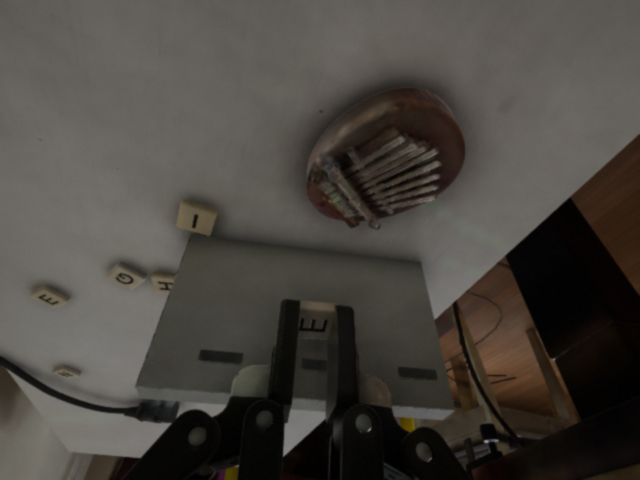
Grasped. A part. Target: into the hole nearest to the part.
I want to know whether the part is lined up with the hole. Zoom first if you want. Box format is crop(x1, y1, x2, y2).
crop(210, 290, 340, 420)
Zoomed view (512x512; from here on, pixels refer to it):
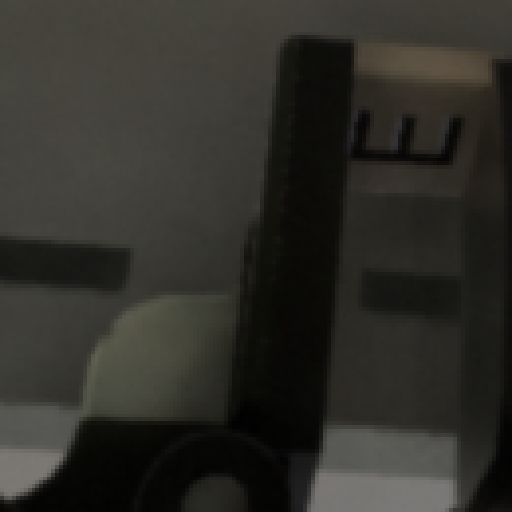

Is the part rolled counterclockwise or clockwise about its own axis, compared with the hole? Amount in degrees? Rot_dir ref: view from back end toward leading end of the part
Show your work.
Across its leading end, its midline runs from (302, 172) to (477, 183)
Matched to the hole, that would run from (302, 170) to (477, 185)
So it's rolled about 2° counterclockwise
Final answer: 2° counterclockwise

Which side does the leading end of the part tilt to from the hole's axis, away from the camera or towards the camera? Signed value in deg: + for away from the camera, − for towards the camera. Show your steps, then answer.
If it were straight, the part would be seen about 29° from end-on
It's seen about 36° from end-on
Its back end leans 36 - 29 = 7° away from the camera, so its leading end points towards the camera
Final answer: -7
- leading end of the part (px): (390, 177)
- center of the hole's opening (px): (442, 297)
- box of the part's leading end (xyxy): [301, 153, 478, 202]
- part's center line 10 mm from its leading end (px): (403, 120)
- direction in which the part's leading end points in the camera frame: [-0.15, 0.77, 0.62]
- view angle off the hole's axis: 25°
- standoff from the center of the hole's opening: 24.2 mm
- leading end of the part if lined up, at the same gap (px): (479, 203)
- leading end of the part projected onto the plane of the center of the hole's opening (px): (362, 273)
